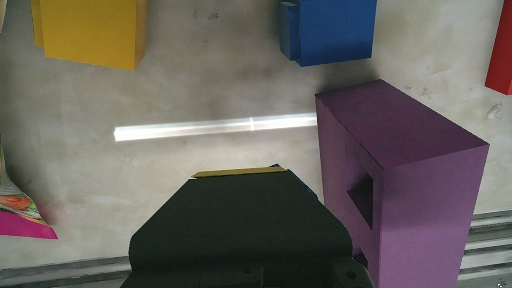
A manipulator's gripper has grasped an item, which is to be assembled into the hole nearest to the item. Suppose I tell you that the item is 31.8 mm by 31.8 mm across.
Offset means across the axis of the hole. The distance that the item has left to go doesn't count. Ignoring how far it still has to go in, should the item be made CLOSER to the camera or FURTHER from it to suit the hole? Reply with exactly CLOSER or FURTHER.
CLOSER

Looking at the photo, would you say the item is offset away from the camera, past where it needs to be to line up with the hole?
Yes

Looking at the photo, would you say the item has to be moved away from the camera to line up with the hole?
No

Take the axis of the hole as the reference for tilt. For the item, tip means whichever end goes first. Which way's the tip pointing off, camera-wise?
Away from the camera.

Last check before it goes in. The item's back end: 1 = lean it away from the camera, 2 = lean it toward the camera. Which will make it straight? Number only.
1

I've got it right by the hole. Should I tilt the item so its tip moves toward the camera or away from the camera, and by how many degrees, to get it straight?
Tip toward the camera, 21.3°

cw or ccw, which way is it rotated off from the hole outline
cw

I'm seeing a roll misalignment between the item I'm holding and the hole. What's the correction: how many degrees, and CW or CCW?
7.2° CCW

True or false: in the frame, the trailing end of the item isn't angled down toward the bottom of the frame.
False
